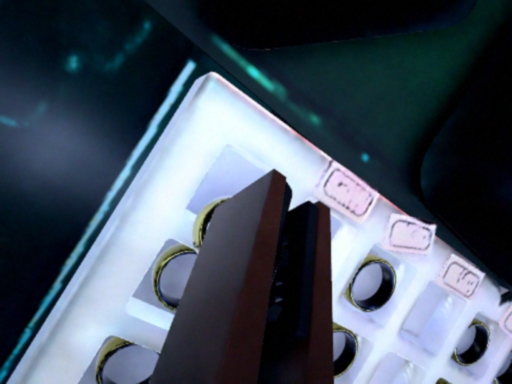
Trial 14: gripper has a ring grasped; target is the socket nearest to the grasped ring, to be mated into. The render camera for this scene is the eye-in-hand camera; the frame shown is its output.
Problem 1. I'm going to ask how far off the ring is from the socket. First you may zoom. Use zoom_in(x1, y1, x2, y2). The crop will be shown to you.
zoom_in(60, 50, 370, 360)
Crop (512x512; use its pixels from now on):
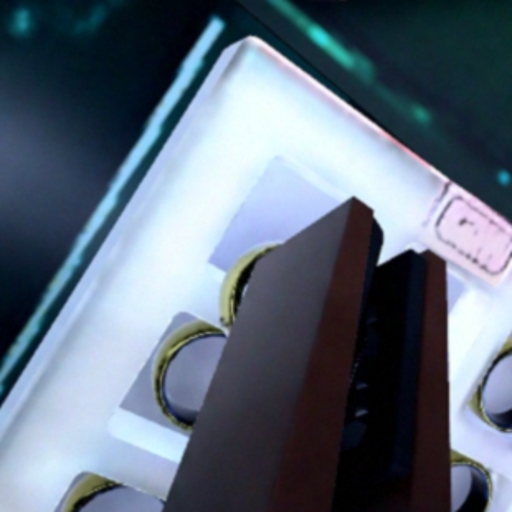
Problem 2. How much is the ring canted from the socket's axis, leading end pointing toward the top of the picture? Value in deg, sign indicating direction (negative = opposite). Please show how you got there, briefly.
Leading end at [275, 300]
10 mm back along its center line: [296, 308]
If it were straight, that would be at [289, 315]
The difference has a component of 5.6 px toward the top of the picture
At about 5.33 px/mm, that's 5.6 / 5.33 = 1.1 mm
Its back end leans asin(1.1 / 10) = 6° that way, so its leading end points toward the bottom of the picture
=> -6
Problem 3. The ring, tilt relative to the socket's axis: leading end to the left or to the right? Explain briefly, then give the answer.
Leading end at [275, 300]
10 mm back along its center line: [296, 308]
If it were straight, that would be at [289, 315]
The difference has a component of 7.2 px to the right
At about 5.34 px/mm, that's 7.2 / 5.34 = 1.3 mm
Its back end leans asin(1.3 / 10) = 7° that way, so its leading end points to the left
=> Left
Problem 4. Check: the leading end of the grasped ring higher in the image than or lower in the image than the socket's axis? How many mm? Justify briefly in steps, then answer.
Leading end at [275, 300], socket at [296, 244]
Gap along the axis ≈ 3.9 mm
Pushed straight in, it lands at [269, 295]
Its miss has a component of 47.9 px toward the bottom of the picture
Scale that way ≈ 4.86 px/mm
Offset = 47.9 / 4.86 = 9.9 mm
=> 9.9 mm lower
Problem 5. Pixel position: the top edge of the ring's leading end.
[271, 240]
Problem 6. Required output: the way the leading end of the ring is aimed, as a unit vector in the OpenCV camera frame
[-0.46, -0.06, 0.89]
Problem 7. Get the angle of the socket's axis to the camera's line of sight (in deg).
21
